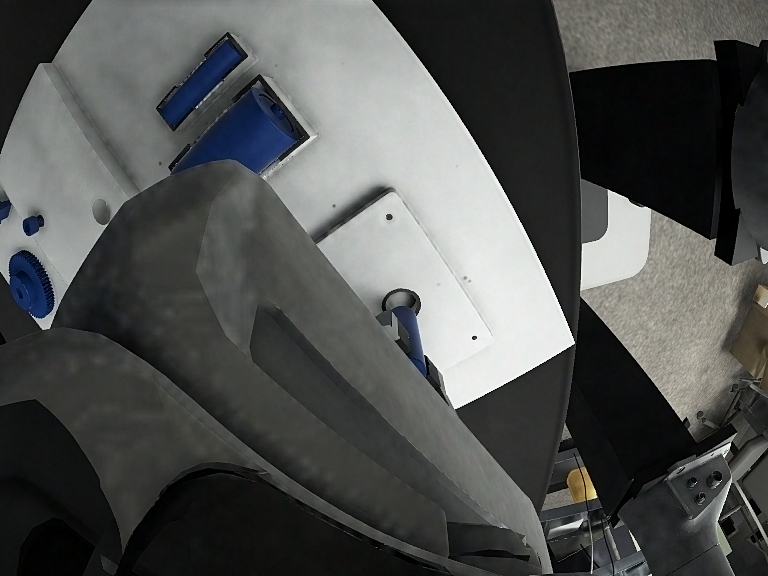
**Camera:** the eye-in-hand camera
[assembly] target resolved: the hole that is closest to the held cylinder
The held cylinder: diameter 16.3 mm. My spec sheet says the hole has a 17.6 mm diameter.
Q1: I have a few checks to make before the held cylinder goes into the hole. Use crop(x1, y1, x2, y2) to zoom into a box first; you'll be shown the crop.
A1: crop(360, 260, 460, 360)
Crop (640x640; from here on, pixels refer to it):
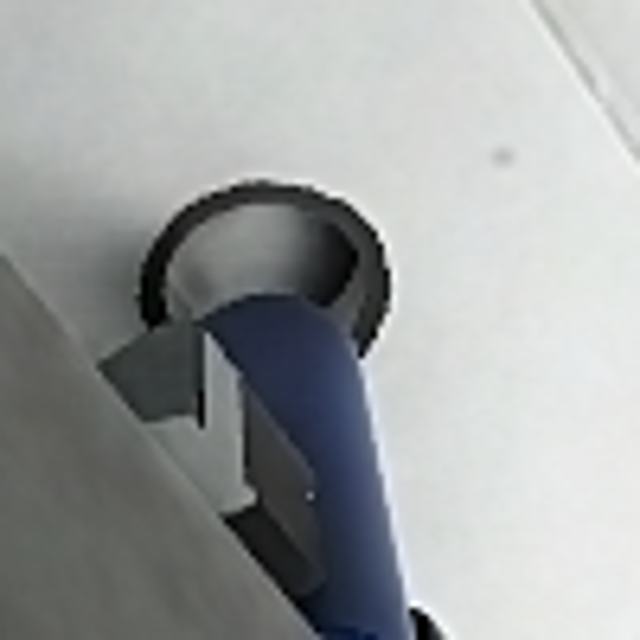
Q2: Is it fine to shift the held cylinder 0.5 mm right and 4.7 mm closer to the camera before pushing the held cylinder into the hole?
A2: No. Tilt the held cylinder's tail end 5 degrees farther from the camera, pivoting on its leading end. Then make that move, and guide it straight in.
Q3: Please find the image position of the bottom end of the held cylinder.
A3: [266, 376]
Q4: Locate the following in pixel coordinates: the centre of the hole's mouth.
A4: [265, 292]
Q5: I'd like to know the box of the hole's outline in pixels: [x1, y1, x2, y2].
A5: [164, 203, 365, 376]
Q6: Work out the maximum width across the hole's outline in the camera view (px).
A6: 203 px
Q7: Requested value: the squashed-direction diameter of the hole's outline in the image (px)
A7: 173 px
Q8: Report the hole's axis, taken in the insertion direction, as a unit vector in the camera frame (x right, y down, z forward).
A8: [0.00, -0.46, 0.89]
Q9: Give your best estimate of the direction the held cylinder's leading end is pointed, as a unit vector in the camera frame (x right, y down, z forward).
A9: [-0.01, -0.39, 0.92]
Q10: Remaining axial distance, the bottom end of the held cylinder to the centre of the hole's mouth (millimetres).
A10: 6.1 mm
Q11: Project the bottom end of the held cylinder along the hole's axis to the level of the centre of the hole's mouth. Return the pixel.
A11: [263, 338]
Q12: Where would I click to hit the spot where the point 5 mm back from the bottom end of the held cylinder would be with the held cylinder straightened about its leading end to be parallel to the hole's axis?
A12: [269, 408]
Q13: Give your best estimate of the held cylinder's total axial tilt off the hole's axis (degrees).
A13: 5 degrees
